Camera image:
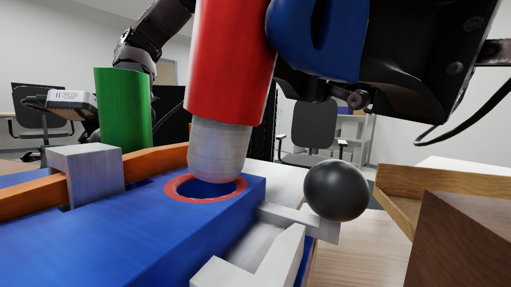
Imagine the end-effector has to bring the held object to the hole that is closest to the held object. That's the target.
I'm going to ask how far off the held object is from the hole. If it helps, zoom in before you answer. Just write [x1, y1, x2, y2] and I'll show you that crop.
[50, 0, 330, 280]
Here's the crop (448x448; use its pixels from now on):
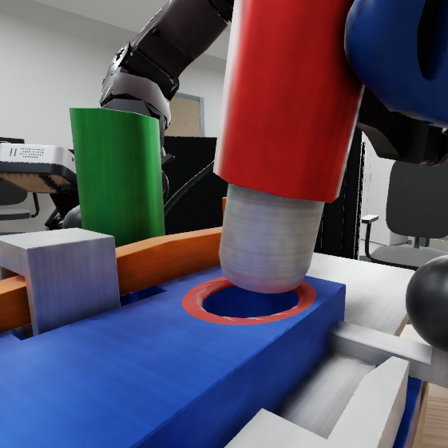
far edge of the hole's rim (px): (253, 276)
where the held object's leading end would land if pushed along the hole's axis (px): (263, 292)
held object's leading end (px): (263, 274)
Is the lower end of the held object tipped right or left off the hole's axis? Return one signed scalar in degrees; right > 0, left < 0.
-9
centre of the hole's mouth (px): (252, 293)
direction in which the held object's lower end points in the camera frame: [-0.22, 0.94, 0.24]
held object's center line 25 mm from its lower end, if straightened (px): (263, 177)
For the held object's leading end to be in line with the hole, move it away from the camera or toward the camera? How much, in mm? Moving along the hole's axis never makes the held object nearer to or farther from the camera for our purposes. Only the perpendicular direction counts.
toward, 0.3 mm
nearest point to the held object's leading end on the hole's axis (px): (252, 275)
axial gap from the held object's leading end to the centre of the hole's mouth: 5.0 mm
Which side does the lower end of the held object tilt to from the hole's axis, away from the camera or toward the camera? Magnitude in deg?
away, 7°
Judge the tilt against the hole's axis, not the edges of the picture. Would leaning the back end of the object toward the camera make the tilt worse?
Yes
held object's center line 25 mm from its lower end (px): (280, 180)
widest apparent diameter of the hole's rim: 104 px
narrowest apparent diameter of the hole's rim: 39 px
